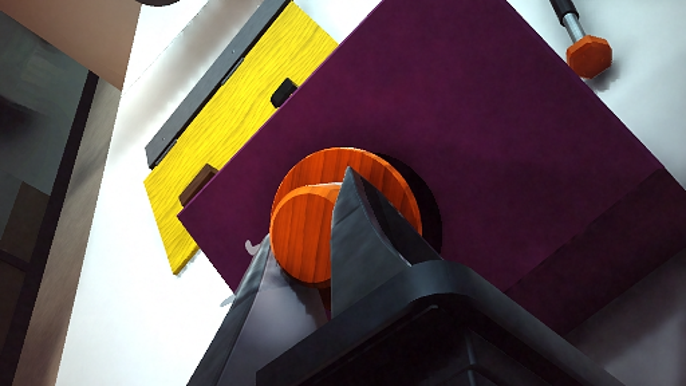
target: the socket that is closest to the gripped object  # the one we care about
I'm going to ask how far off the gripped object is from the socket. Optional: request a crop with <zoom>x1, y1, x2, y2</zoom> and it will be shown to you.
<zoom>170, 36, 520, 386</zoom>
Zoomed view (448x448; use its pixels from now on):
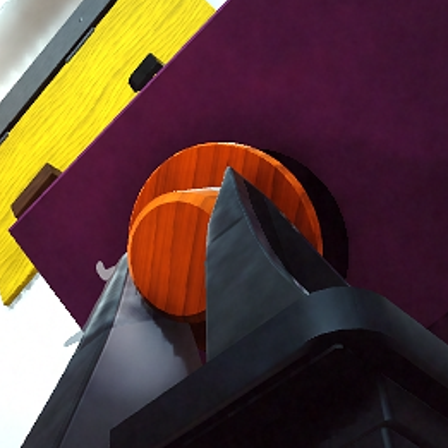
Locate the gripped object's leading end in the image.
(225, 247)
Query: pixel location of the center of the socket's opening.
(249, 249)
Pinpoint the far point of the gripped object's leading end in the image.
(140, 271)
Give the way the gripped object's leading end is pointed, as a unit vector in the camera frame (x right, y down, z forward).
[0.46, -0.06, 0.89]
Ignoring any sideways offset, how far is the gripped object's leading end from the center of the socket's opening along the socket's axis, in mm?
10.1 mm
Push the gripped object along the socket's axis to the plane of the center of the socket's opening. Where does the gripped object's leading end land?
(246, 241)
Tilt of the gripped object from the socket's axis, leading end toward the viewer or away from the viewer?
toward
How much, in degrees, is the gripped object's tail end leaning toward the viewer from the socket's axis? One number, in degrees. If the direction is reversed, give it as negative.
-4.7
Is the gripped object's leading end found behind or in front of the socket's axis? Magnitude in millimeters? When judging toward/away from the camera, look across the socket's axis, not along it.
behind, 0.3 mm
